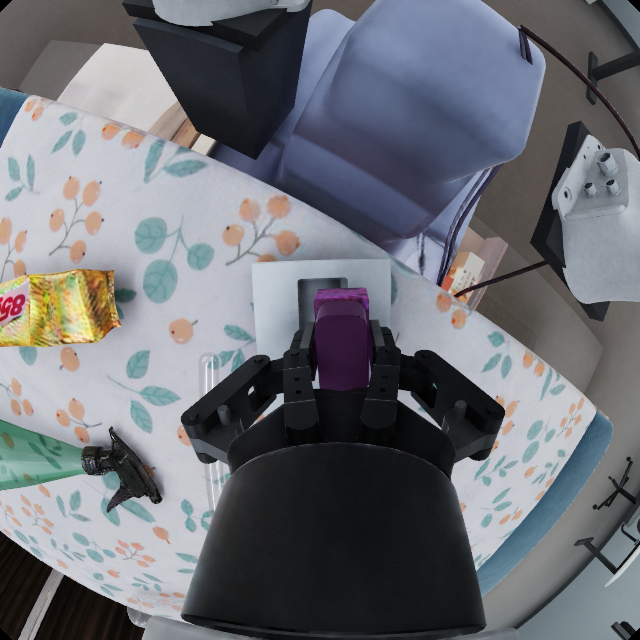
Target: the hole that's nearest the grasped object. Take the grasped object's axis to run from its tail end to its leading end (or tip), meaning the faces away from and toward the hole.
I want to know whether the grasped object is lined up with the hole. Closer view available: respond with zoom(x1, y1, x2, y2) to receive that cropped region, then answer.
zoom(280, 270, 450, 440)
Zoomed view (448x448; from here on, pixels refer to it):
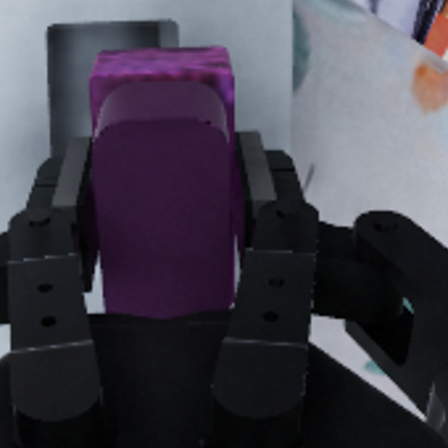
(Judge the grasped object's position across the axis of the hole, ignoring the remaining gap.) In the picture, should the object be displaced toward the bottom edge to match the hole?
No
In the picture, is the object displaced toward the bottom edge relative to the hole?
Yes
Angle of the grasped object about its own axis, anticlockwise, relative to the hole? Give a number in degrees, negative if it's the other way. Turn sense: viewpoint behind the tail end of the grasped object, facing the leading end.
2.7
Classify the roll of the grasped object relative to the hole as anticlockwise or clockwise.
Anticlockwise
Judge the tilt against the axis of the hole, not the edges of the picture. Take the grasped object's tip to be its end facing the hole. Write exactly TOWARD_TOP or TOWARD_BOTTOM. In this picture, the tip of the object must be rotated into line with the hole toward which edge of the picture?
TOWARD_BOTTOM
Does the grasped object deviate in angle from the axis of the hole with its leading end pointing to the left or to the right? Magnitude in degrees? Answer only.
12.8 degrees right
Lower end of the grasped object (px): [167, 166]
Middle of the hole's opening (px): [116, 145]
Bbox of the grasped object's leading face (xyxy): [95, 45, 230, 271]
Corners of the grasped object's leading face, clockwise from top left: [95, 50], [229, 45], [230, 268], [112, 271]
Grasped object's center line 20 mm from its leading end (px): [166, 202]
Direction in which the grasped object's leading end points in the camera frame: [0.08, -0.39, 0.92]
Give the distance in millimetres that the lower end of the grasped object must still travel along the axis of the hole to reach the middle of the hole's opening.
Unclear from this far: probably 0 to 17 mm. A closer look would help.
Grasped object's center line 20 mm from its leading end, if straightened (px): [186, 185]
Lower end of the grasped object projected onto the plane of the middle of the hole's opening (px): [159, 157]
